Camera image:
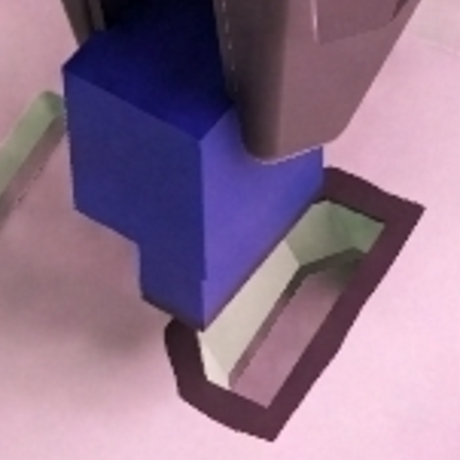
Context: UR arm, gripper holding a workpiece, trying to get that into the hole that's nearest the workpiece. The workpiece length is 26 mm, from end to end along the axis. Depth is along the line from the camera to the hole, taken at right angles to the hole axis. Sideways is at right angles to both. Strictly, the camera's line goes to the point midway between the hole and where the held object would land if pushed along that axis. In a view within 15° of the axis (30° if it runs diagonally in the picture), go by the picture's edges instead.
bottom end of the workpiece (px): [223, 239]
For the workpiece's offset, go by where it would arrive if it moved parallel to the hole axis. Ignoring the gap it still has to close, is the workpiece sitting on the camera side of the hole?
No
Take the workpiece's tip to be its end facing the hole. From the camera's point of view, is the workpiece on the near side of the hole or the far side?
The far side.
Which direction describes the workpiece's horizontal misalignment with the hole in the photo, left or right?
Left
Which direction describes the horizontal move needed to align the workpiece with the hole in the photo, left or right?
Right
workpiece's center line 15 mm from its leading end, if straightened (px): [160, 139]
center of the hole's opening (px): [279, 292]
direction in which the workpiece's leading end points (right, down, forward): [-0.01, 0.62, 0.79]
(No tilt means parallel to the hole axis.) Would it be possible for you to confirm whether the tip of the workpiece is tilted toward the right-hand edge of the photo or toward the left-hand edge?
It is tilted toward the left-hand edge.
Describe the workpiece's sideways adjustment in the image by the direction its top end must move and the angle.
Left, 18°
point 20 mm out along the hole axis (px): [201, 164]
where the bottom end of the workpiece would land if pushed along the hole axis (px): [252, 286]
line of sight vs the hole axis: 34 degrees
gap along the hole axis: 0.78 cm
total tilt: 18 degrees
